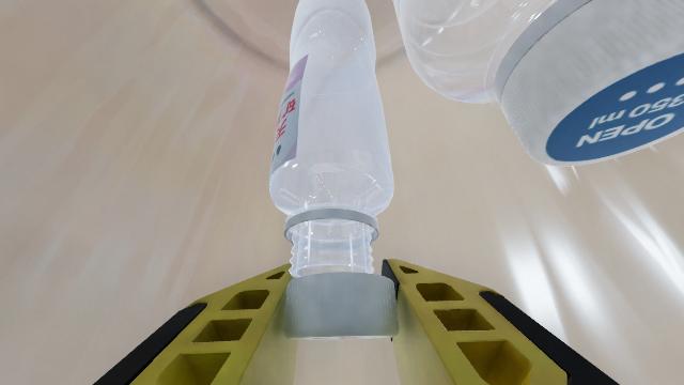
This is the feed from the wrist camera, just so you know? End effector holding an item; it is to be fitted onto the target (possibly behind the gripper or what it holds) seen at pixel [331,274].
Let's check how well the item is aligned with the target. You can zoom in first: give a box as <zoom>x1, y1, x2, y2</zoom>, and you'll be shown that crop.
<zoom>240, 175, 450, 385</zoom>
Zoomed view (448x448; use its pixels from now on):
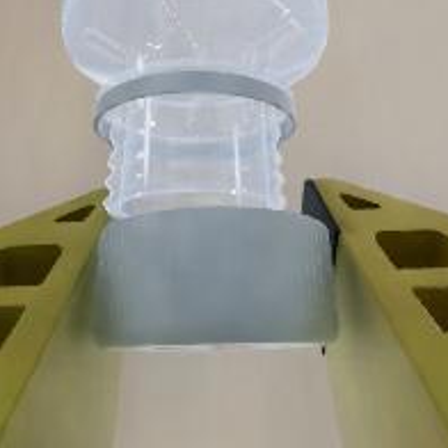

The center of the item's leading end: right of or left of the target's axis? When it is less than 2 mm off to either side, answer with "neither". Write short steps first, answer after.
Leading end at (214, 236), target at (195, 212)
Gap along the axis ≈ 3.5 mm
Pushed straight on, it lands at (214, 212)
Its miss has a component of 19.1 px right
Scale that way ≈ 6.29 px/mm
Offset = 19.1 / 6.29 = 3.0 mm
=> Right

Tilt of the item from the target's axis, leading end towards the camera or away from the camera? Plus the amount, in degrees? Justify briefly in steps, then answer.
If it were straight, the item would be seen about 82° from end-on
It's seen about 78° from end-on
Its tail end leans 82 - 78 = 4° towards the camera, so its leading end points away from the camera
=> Away, 4°

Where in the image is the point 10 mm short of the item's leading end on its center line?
(215, 309)

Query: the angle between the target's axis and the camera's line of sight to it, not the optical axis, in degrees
79°

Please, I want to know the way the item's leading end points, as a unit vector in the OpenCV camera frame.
[-0.02, -0.83, 0.56]
